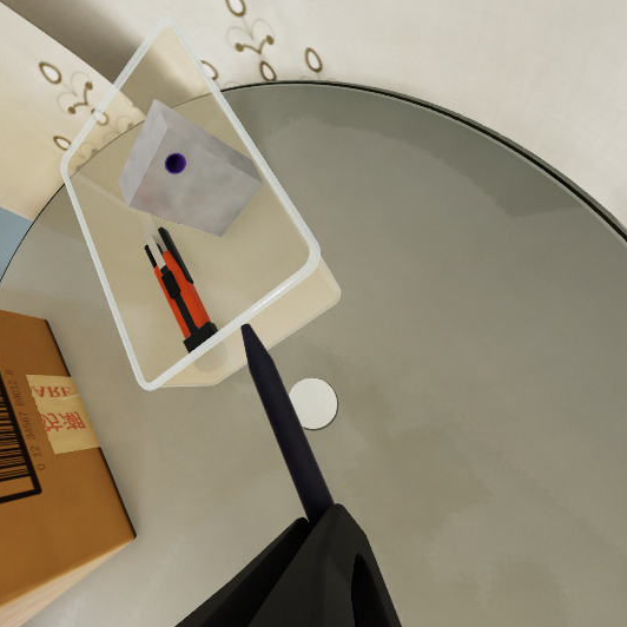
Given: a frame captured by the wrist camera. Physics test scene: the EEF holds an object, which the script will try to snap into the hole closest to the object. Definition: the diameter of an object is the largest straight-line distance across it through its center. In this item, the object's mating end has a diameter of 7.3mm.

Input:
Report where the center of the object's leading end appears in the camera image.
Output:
(244, 324)
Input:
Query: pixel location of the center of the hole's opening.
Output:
(175, 163)
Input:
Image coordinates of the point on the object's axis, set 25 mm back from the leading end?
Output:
(267, 380)
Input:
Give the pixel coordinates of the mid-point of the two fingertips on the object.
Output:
(330, 525)
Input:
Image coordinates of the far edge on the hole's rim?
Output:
(178, 171)
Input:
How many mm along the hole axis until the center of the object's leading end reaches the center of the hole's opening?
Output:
90.3 mm
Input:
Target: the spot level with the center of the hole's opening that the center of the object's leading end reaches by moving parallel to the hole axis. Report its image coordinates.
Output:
(173, 159)
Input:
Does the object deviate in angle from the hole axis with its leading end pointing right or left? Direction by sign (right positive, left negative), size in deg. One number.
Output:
+1
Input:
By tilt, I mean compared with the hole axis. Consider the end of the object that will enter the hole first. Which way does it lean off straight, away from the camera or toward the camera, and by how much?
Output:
Away from the camera, 5°
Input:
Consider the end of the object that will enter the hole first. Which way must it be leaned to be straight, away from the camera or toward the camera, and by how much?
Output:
Toward the camera, 5°
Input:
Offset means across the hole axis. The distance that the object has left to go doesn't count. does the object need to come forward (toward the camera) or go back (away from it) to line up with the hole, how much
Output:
back, 2.3 mm
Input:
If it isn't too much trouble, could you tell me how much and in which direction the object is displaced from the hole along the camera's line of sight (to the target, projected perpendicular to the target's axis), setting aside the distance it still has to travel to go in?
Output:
2.3 mm toward the camera
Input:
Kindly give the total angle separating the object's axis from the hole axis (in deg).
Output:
5
